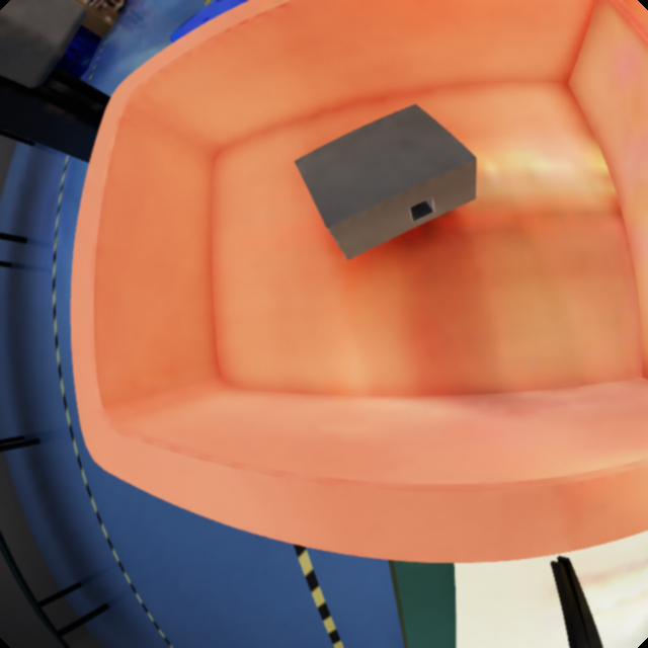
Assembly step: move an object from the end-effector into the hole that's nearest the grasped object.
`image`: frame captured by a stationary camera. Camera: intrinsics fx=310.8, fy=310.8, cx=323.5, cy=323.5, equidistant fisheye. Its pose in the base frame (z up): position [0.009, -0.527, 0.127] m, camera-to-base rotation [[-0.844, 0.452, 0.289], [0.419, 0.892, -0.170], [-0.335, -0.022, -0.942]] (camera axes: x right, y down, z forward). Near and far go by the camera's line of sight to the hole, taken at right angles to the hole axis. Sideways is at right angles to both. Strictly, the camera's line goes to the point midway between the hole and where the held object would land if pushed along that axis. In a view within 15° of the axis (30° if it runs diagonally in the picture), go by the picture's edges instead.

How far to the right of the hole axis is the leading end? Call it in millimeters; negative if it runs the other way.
-5.4
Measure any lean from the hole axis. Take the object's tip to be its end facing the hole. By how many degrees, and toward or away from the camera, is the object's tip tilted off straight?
7 degrees, away from the camera.
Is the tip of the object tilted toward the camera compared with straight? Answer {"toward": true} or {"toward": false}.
{"toward": false}
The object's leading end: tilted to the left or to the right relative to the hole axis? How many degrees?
left, 5°
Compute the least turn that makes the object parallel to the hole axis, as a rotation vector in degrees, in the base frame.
[-8, 1, -4]
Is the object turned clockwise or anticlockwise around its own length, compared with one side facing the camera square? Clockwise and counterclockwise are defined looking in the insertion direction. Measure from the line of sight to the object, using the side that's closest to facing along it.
clockwise
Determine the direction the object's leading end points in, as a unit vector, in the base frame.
[0.07, -0.91, -0.40]
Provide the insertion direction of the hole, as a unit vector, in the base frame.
[0.00, -0.96, -0.27]
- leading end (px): (559, 560)
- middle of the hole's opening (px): (422, 209)
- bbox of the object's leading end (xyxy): [549, 555, 569, 565]
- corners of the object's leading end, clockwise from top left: (549, 562), (559, 555), (569, 557), (559, 565)
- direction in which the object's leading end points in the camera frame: [-0.31, -0.78, 0.55]
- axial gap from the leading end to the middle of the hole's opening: 95.3 mm
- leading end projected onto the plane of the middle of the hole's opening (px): (404, 217)
